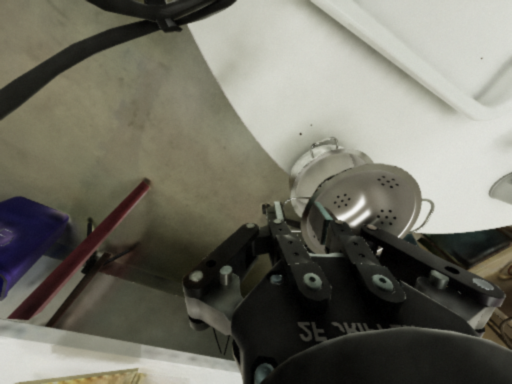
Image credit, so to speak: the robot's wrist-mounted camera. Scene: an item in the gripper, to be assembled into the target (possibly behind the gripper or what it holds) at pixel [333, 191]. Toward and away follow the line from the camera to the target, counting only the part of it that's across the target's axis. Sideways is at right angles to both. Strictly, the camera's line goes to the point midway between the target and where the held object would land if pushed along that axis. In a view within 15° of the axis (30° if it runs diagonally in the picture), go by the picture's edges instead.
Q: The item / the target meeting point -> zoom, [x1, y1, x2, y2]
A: [240, 80, 410, 250]
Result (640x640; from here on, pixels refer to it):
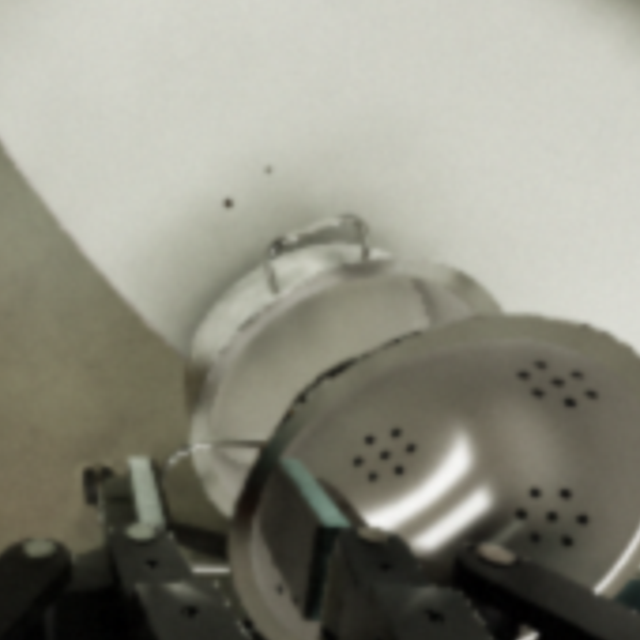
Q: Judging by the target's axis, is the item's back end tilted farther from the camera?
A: no
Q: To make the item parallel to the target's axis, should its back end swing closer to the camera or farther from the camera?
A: farther
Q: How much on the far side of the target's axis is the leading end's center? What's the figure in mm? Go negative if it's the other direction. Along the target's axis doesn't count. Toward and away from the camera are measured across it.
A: -4.1
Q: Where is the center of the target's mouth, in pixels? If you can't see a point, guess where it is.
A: (352, 418)
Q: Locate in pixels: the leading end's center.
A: (373, 443)
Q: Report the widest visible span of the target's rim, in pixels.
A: 314 px
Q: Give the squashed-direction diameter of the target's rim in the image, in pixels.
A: 229 px
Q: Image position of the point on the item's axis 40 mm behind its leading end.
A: (449, 525)
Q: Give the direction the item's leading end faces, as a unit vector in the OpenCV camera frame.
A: [-0.01, -0.44, 0.90]
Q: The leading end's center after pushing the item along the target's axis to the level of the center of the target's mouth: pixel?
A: (344, 410)
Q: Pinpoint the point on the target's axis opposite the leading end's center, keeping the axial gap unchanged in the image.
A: (381, 450)
